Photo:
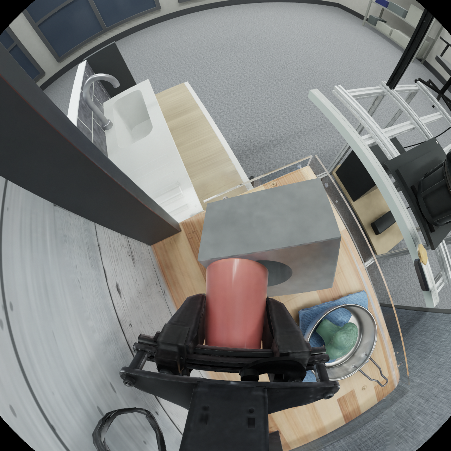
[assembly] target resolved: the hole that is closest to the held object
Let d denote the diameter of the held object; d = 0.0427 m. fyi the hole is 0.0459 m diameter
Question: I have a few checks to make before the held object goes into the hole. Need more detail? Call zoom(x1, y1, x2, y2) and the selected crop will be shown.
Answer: zoom(120, 210, 310, 400)
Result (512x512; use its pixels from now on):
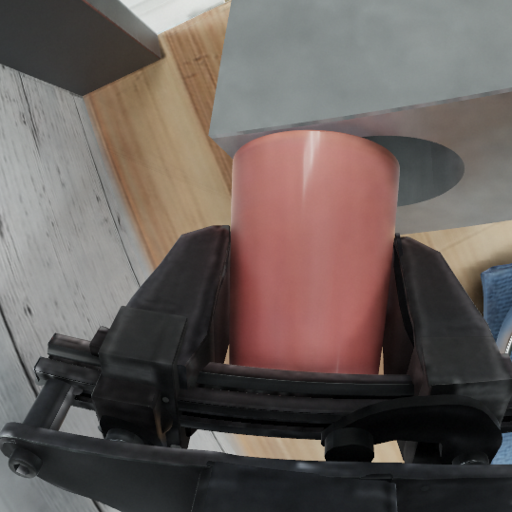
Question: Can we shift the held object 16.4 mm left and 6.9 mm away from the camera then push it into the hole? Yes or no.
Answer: No. That move goes the wrong way. Shift the held object 16.4 mm right and 6.9 mm away from the camera. Then guide it straight in.
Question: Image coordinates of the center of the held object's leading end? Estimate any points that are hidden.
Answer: (316, 169)
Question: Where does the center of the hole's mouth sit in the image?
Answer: (378, 176)
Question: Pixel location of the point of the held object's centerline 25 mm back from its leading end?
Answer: (310, 263)
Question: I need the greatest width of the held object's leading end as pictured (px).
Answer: 167
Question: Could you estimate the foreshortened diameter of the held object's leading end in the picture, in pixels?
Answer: 72
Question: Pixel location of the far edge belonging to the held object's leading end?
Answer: (319, 201)
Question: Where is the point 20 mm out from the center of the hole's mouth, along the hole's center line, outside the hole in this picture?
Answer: (379, 248)
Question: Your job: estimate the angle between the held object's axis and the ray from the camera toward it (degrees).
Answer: 64.8
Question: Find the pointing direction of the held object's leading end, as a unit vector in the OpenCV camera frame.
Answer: [0.08, -0.78, 0.62]
